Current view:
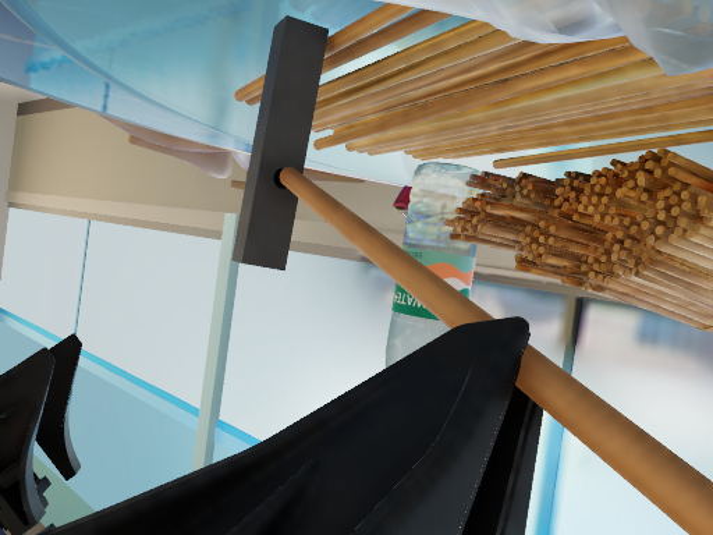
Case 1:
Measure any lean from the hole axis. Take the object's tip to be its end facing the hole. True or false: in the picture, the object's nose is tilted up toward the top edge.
True

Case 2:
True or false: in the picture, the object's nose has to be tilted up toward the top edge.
False

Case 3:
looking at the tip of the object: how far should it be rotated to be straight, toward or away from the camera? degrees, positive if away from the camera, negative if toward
-6°

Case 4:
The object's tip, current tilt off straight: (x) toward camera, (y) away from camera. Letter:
y

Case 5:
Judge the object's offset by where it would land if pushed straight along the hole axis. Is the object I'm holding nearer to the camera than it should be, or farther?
It's farther than it should be.

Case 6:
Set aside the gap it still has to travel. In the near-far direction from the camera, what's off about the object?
It's too far from the camera.
